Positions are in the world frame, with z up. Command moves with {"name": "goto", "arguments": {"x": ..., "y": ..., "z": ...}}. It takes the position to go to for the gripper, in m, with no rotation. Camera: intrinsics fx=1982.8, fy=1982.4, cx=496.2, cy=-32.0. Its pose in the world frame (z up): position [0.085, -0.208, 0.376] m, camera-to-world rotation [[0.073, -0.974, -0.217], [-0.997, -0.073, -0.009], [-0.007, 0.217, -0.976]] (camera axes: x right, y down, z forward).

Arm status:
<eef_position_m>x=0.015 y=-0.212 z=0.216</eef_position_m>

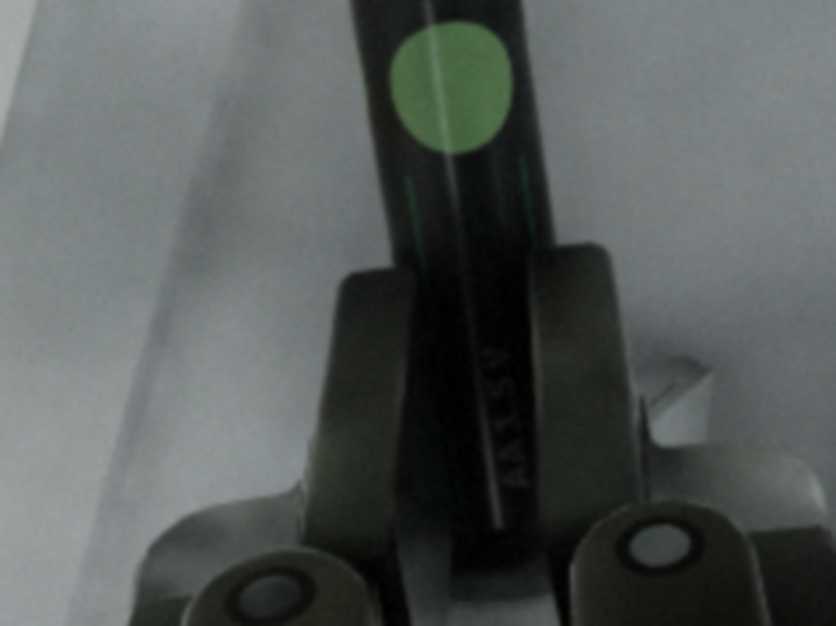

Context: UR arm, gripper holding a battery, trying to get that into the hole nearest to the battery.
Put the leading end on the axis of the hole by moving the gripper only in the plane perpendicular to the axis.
{"name": "goto", "arguments": {"x": 0.015, "y": -0.208, "z": 0.216}}
